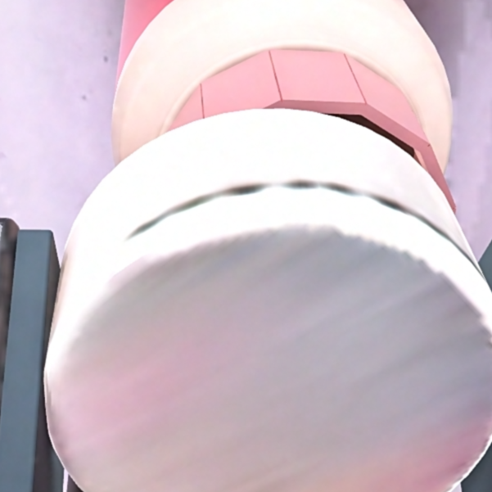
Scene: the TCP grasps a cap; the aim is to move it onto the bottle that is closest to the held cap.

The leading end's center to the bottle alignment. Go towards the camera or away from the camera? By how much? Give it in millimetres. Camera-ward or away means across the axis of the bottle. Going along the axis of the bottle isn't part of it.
3.9 mm away
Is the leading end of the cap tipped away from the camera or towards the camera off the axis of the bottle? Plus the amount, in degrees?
1° towards
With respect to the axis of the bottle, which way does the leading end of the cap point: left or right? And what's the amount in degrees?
0°
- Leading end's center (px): (261, 285)
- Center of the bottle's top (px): (306, 237)
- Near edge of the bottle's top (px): (281, 101)
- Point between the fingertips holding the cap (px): (263, 282)
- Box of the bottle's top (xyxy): [158, 100, 452, 352]
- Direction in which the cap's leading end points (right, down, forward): [-0.05, -0.57, 0.82]
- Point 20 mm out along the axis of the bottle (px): (332, 343)
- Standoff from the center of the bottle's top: 13.4 mm
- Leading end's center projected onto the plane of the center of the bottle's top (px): (251, 219)
